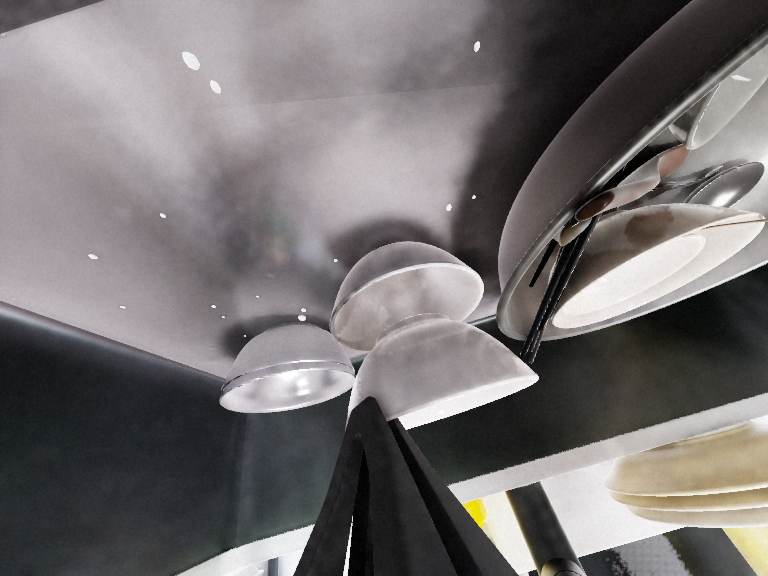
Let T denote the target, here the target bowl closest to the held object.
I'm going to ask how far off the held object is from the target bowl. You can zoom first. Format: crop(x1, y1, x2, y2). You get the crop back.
crop(260, 180, 550, 470)
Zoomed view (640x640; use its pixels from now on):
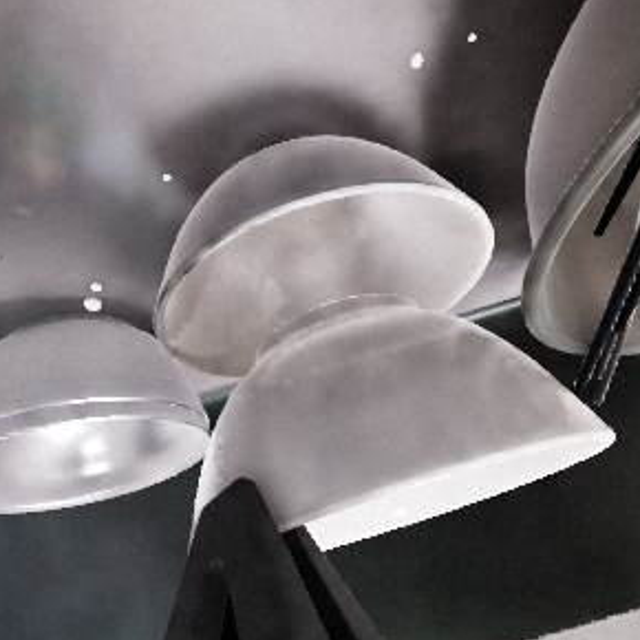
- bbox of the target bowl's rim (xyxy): [163, 194, 486, 375]
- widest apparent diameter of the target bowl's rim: 337 px
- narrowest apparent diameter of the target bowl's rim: 157 px
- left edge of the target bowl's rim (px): (174, 353)
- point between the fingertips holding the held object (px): (240, 497)
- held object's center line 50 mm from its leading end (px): (394, 501)
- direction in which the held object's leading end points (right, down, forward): [-0.26, -0.80, 0.54]
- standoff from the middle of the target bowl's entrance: 11.8 mm
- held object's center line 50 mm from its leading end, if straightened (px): (391, 501)
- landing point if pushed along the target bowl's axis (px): (325, 303)

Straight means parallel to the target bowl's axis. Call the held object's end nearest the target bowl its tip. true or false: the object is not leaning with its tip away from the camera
true

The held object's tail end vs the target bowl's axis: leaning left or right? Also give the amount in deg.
right, 1 deg
